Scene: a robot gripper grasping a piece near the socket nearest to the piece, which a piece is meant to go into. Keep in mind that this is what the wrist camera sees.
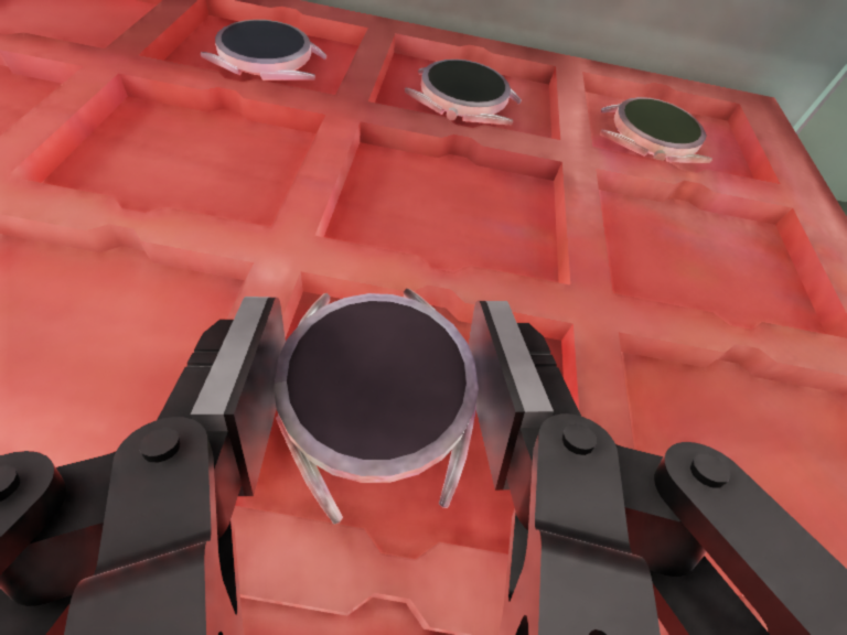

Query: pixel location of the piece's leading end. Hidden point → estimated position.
(377,392)
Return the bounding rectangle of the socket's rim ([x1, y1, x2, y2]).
[199, 261, 592, 590]
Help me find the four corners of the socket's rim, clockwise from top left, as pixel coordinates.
(303,261), (573,313), (592,590), (199,520)
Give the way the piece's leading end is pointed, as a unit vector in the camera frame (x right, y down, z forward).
[-0.10, 0.57, 0.82]
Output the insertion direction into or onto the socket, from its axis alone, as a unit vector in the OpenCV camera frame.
[-0.13, 0.58, 0.81]
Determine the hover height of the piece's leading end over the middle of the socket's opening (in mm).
14.8
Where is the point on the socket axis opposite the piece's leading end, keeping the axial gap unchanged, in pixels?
(430,371)
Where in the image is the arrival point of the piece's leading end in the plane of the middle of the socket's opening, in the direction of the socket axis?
(374,416)
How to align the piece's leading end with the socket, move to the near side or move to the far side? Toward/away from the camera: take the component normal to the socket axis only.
Far side
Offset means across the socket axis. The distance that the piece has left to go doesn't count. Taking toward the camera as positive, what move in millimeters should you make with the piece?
-8.8 mm
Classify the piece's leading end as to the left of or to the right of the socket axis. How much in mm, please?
11.8 mm left
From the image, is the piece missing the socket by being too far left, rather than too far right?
Yes
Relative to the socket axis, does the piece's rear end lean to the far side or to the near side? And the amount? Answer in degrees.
1° to the near side
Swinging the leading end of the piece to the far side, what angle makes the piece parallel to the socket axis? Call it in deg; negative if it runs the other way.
-1
